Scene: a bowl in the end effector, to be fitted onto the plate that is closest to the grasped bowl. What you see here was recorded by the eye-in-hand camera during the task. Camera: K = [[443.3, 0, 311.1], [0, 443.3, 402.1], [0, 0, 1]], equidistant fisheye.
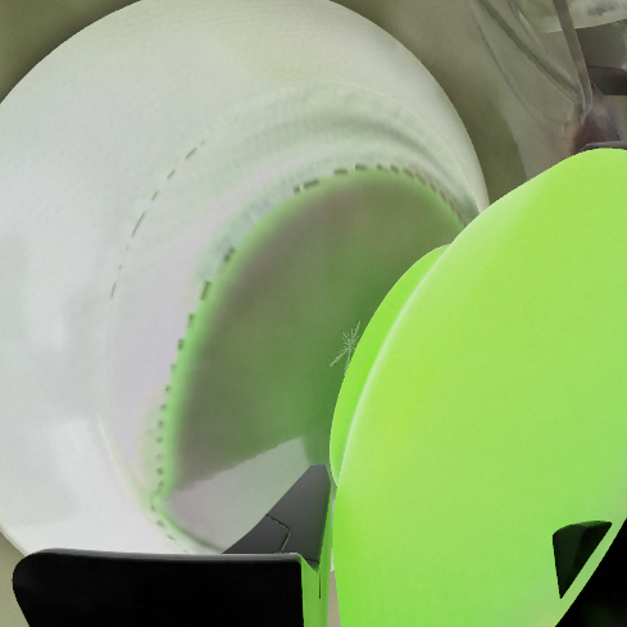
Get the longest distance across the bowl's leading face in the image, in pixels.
280 px
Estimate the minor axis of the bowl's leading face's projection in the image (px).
120 px
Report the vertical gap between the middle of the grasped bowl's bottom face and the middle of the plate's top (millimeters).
12 mm
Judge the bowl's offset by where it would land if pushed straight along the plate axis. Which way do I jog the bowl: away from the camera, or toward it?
toward
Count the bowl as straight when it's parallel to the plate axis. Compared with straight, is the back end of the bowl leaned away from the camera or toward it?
Away from the camera
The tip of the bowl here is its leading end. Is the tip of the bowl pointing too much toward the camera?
Yes
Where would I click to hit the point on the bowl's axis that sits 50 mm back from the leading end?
(571, 455)
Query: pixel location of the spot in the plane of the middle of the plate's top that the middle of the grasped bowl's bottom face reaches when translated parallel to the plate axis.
(394, 368)
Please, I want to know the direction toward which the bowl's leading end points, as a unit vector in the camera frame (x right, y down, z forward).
[-0.70, -0.42, 0.57]
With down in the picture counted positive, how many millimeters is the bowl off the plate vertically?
2 mm
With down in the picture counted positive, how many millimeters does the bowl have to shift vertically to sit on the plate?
-2 mm
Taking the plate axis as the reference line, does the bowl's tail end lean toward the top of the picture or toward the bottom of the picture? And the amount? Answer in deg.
down, 5°
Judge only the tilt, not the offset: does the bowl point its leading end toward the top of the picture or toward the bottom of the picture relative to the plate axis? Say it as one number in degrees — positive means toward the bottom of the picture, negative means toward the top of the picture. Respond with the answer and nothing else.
-5
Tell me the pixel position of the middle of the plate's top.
(357, 347)
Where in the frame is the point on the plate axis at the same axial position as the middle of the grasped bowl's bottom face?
(388, 358)
